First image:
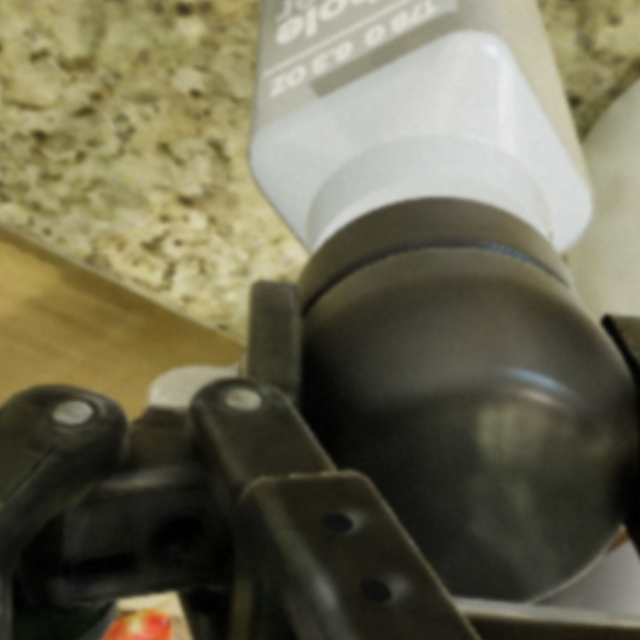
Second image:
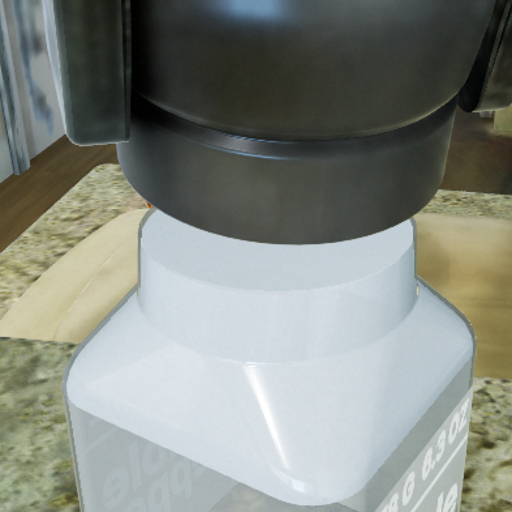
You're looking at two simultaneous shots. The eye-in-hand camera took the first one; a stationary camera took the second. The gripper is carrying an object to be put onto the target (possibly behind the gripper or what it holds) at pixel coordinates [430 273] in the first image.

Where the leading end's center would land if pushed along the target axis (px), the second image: (285, 221)
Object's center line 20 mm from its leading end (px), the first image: (444, 398)
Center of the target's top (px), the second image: (280, 222)
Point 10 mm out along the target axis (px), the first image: (434, 314)
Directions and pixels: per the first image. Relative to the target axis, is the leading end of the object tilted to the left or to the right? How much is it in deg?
2.6° left
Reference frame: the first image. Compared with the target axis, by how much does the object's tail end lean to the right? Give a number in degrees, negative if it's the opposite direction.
+2.6
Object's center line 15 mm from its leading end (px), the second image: (288, 57)
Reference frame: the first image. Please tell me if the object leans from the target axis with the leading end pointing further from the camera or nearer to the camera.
Further
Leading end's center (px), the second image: (284, 153)
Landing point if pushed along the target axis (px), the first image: (425, 273)
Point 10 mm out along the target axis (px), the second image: (279, 160)
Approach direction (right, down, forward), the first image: [0.05, -0.63, 0.77]
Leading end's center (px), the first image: (430, 319)
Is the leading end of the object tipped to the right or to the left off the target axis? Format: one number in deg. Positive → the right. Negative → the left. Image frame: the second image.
-2.7
